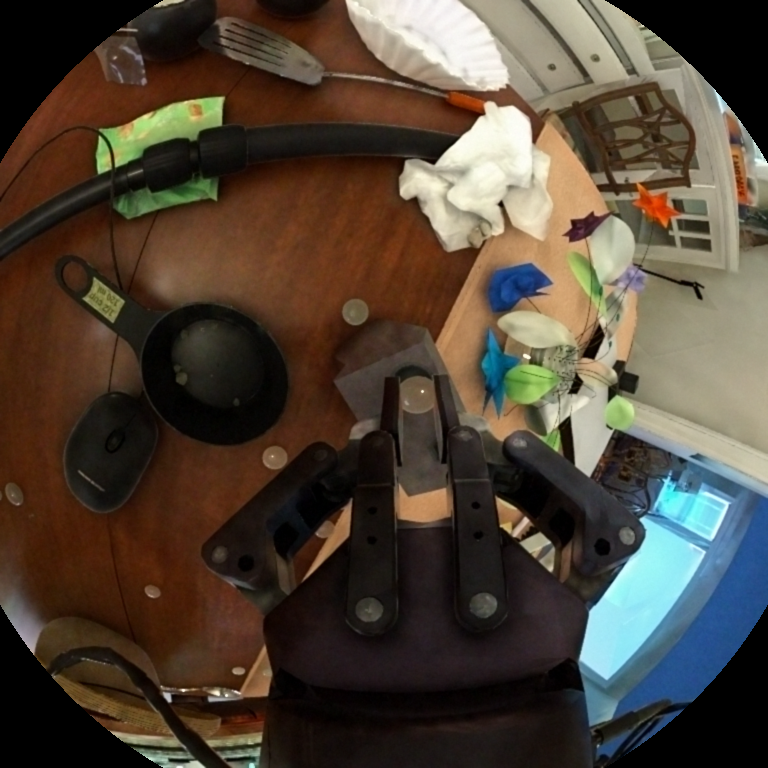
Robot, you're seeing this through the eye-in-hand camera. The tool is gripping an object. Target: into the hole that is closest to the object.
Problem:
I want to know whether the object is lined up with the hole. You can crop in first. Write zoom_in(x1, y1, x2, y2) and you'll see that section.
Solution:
zoom_in(370, 300, 490, 420)
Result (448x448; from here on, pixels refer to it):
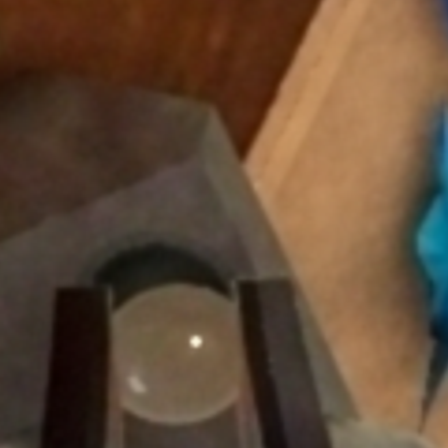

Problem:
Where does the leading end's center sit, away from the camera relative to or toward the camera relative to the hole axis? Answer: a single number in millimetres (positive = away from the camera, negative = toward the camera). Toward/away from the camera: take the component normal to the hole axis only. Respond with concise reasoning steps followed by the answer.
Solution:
Leading end at (176, 336), hole at (157, 311)
Gap along the axis ≈ 20.1 mm
Pushed straight in, it lands at (191, 272)
Its miss has a component of 45.4 px toward the camera
Scale that way ≈ 6.19 px/mm
Offset = 45.4 / 6.19 = 7.3 mm
Final answer: -7.3

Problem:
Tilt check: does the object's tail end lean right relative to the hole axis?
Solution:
Yes

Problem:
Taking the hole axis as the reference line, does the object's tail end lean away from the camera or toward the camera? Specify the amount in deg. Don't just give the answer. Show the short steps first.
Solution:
Leading end at (176, 336)
10 mm back along its center line: (178, 385)
If it were straight, that would be at (167, 374)
The difference has a component of 7.9 px away from the camera
At about 7.15 px/mm, that's 7.9 / 7.15 = 1.1 mm
Its tail end leans asin(1.1 / 10) = 6° that way, so its leading end points toward the camera
Final answer: Away, 6°

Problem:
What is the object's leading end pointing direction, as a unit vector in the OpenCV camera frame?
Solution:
[0.06, -0.57, 0.82]
